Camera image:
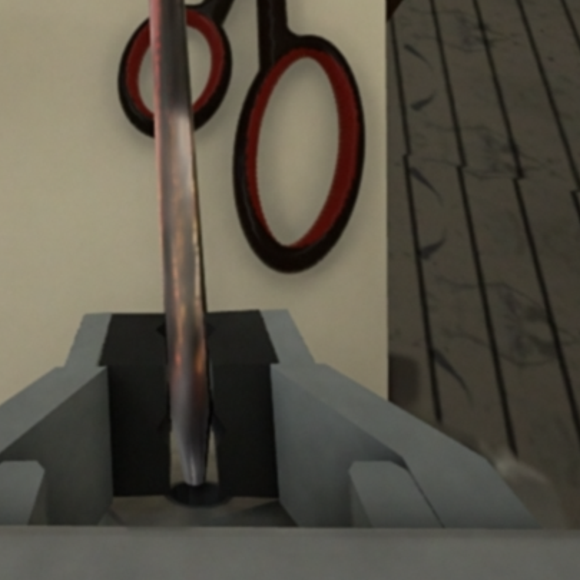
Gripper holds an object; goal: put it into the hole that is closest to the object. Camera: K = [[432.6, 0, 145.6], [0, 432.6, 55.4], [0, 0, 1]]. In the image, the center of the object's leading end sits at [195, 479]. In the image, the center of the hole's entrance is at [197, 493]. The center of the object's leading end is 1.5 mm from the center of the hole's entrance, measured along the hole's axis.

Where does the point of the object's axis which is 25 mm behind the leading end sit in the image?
[184, 302]
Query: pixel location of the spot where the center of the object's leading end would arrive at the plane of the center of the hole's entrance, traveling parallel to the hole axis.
[195, 492]
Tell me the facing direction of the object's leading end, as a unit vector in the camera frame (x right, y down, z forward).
[0.04, 0.93, -0.36]
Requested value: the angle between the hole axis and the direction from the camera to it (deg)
73
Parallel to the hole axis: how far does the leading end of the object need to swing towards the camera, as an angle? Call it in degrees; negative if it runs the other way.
8
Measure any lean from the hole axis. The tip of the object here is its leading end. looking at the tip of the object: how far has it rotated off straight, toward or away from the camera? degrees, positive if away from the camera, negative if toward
+8°
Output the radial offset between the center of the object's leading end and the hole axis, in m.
0.0005
